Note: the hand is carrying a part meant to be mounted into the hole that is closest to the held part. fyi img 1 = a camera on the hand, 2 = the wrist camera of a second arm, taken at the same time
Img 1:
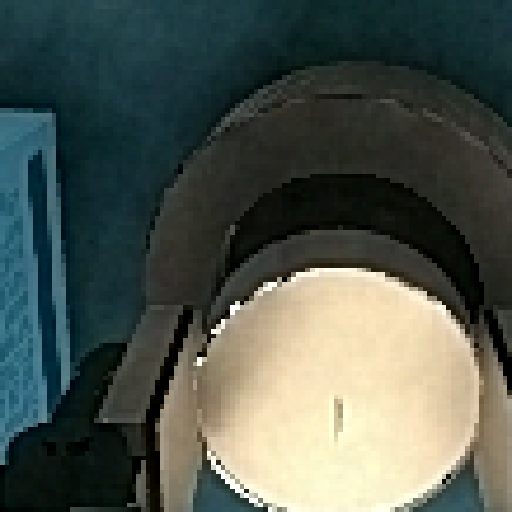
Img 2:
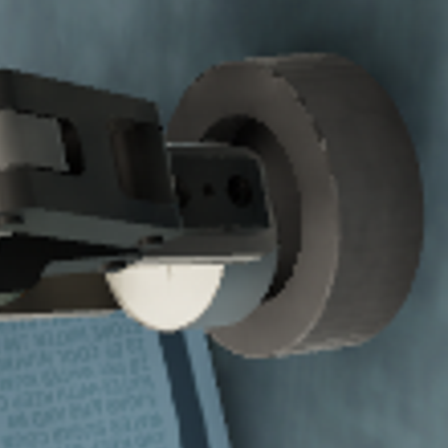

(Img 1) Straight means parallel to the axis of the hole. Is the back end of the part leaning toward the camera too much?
Yes

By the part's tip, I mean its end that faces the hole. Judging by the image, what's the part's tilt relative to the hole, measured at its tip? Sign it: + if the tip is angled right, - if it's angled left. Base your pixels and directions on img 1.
-8°

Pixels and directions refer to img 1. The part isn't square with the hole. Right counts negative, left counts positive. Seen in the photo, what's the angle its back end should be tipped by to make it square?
8°

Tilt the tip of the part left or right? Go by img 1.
Right

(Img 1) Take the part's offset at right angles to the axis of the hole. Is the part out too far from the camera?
Yes

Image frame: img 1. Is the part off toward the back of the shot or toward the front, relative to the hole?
Toward the back

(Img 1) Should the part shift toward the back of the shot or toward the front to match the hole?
Toward the front
